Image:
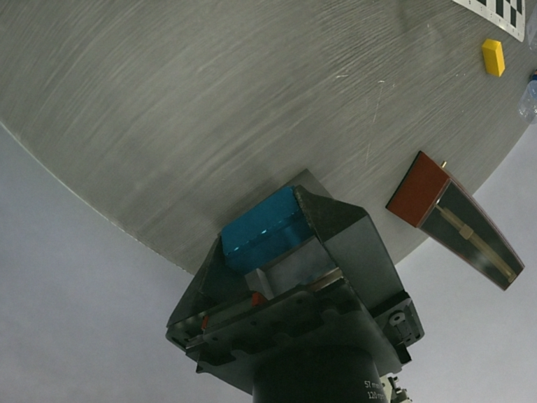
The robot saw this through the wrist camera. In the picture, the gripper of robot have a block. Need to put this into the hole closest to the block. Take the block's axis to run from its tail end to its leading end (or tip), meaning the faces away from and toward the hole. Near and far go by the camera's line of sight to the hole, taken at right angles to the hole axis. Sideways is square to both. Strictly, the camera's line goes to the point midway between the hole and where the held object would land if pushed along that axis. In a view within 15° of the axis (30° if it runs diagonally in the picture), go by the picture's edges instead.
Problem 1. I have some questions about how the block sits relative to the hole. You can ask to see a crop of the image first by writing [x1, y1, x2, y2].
[220, 170, 410, 360]
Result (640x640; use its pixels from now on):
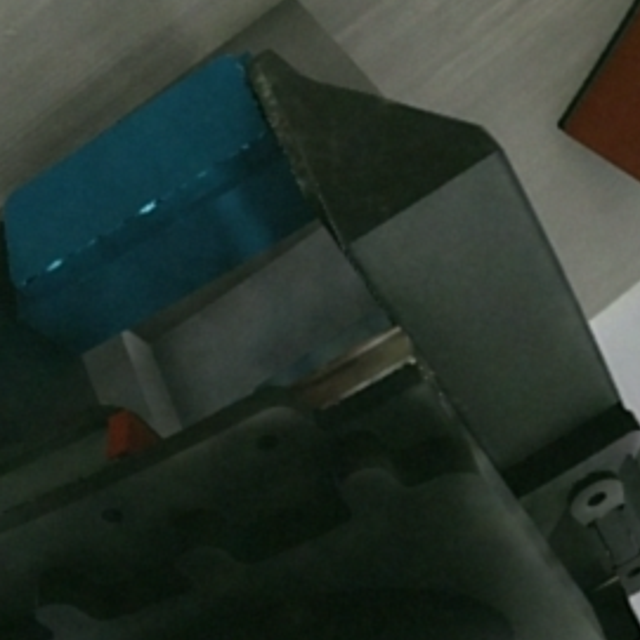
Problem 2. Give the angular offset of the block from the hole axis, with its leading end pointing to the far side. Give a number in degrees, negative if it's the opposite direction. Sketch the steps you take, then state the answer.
Leading end at (185, 230)
20 mm back along its center line: (133, 179)
If it were straight, that would be at (135, 182)
The difference has a component of 3.4 px to the far side
At about 3.42 px/mm, that's 3.4 / 3.42 = 1.0 mm
Its tail end leans asin(1.0 / 20) = 3° that way, so its leading end points to the near side
=> -3
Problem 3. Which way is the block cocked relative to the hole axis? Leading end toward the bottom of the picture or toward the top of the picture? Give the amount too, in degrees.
0°
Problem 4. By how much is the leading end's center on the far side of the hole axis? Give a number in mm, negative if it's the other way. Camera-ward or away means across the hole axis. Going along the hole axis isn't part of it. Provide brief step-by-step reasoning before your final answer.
Leading end at (185, 230), hole at (261, 300)
Gap along the axis ≈ 19.0 mm
Pushed straight in, it lands at (227, 268)
Its miss has a component of 46.5 px to the far side
Scale that way ≈ 3.53 px/mm
Offset = 46.5 / 3.53 = 13.2 mm
=> 13.2
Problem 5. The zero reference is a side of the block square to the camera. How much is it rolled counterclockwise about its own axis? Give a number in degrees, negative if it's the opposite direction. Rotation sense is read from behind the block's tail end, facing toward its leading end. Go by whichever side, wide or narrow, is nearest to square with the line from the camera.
-21
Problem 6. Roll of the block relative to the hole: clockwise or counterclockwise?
Clockwise
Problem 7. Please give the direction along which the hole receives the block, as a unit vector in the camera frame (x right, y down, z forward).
[0.51, 0.57, 0.64]
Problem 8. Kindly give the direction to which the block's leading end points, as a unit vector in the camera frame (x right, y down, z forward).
[0.54, 0.60, 0.60]
